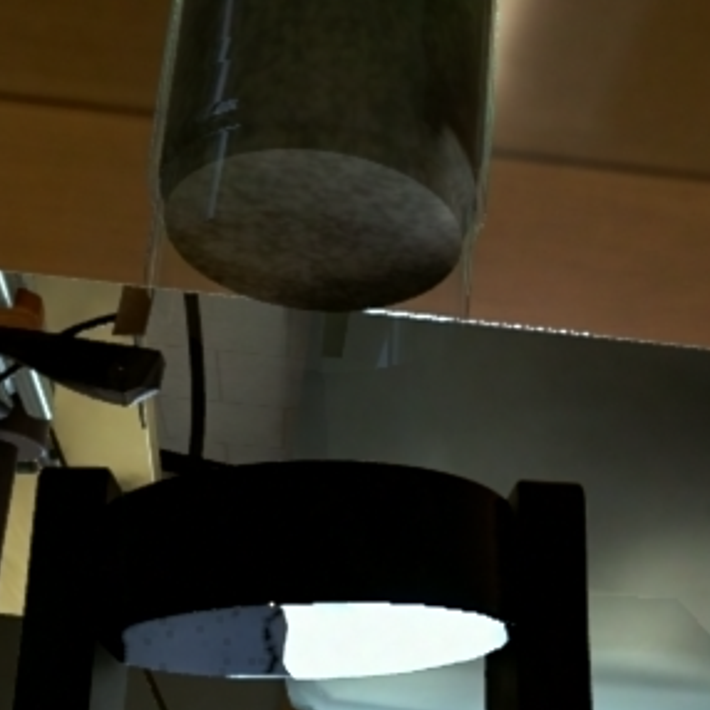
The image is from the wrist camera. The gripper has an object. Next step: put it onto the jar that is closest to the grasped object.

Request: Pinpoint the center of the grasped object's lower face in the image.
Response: (304, 527)
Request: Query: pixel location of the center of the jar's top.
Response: (312, 240)
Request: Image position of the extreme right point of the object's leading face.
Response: (508, 524)
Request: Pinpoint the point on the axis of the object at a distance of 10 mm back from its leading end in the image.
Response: (307, 618)
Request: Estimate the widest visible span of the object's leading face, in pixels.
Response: 418 px
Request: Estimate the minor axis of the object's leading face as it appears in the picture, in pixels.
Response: 118 px
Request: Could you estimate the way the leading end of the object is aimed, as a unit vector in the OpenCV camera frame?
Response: [-0.03, -0.96, 0.26]
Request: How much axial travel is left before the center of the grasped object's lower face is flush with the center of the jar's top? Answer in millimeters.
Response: 39 mm
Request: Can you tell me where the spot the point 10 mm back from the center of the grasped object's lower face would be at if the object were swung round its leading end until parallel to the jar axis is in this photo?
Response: (295, 618)
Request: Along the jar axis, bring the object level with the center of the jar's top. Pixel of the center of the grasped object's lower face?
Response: (335, 212)
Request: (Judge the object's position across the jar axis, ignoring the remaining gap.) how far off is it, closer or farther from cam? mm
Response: closer, 7 mm
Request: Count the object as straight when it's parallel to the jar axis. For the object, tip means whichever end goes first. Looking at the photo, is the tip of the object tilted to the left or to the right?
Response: To the left.
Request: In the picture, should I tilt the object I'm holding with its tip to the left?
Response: No
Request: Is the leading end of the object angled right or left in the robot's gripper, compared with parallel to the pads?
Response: Left
